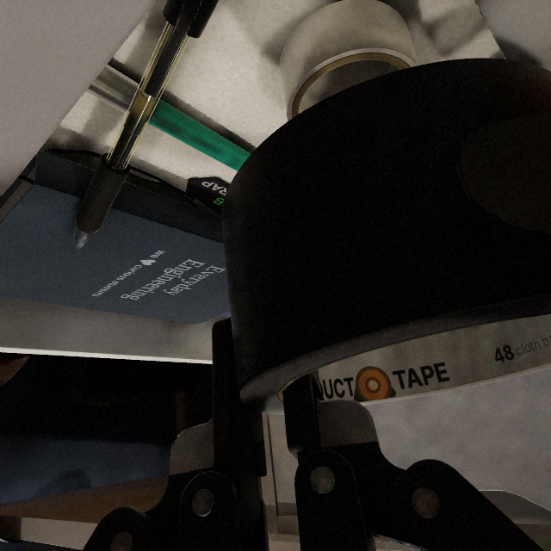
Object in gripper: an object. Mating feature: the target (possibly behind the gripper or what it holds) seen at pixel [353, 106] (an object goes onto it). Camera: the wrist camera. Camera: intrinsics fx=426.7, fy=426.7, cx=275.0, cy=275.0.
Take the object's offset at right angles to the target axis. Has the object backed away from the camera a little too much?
No
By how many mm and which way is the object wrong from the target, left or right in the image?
4.3 mm right
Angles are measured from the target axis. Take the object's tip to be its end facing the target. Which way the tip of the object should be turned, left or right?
It should be turned to the right.
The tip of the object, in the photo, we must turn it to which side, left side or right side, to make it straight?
right
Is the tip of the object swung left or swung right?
It's swung left.
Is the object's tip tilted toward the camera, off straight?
No.
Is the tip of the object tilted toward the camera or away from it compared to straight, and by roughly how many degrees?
Away from the camera, 2.7°
